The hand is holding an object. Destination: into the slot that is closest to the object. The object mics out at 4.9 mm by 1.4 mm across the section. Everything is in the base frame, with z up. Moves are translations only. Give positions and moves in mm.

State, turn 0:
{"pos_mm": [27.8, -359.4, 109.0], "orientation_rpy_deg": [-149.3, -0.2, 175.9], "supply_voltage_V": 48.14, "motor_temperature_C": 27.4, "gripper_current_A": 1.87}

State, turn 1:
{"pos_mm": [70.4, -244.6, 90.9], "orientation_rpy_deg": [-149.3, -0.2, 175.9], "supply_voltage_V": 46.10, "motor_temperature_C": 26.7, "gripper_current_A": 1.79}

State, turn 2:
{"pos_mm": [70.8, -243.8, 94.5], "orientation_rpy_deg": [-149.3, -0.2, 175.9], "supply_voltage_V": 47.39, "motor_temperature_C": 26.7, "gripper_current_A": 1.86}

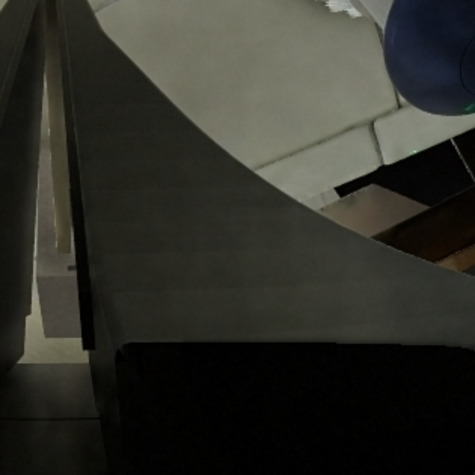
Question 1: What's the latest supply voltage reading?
47.39 V

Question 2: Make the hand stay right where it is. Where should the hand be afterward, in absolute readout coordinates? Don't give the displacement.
[70.8, -243.8, 94.5]

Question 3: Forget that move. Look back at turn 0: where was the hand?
[27.8, -359.4, 109.0]
